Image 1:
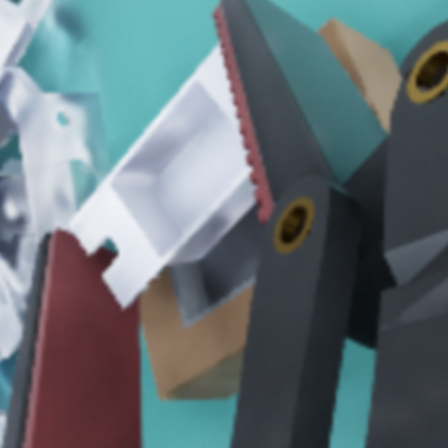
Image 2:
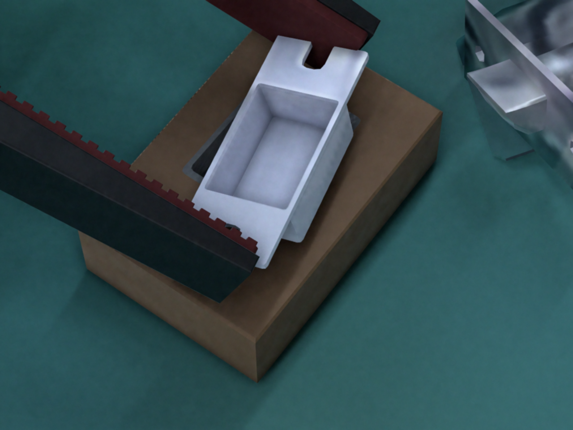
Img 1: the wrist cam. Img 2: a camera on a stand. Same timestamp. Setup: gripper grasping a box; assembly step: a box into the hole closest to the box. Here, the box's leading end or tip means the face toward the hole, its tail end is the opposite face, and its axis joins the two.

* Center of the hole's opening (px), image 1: [223, 237]
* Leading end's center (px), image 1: [218, 174]
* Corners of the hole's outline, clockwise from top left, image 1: [163, 228], [261, 150], [296, 248], [188, 321]
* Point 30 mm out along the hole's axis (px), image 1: [118, 216]
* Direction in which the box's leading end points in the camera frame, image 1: [0.51, 0.04, 0.86]
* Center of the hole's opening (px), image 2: [272, 145]
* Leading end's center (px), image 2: [286, 178]
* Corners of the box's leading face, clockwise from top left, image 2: [272, 114], [355, 133], [302, 245], [217, 222]
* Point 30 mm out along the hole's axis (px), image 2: [270, 77]
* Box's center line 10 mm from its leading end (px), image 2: [276, 155]
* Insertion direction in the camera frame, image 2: [0.01, 0.49, 0.87]
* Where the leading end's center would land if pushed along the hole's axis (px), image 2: [287, 190]
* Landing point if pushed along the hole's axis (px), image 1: [235, 179]

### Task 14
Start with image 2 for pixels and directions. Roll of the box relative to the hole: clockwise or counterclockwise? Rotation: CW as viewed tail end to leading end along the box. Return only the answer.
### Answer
Counterclockwise

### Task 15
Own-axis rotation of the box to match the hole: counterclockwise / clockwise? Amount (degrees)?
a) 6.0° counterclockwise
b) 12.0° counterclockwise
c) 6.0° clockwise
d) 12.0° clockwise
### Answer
d

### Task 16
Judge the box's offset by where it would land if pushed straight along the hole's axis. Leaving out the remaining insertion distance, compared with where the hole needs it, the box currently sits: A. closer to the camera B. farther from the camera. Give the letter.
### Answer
A

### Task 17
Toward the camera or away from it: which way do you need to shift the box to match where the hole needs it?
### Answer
Away

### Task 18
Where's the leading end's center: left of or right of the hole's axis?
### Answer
Right

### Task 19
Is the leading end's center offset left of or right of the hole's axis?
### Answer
Right

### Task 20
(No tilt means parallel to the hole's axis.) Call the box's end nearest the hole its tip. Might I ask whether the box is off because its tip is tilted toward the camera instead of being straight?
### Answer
Yes

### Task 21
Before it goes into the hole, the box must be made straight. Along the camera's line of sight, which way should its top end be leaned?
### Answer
Toward the camera

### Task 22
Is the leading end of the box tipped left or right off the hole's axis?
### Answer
Right

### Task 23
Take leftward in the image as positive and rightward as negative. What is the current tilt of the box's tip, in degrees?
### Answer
-13.7°
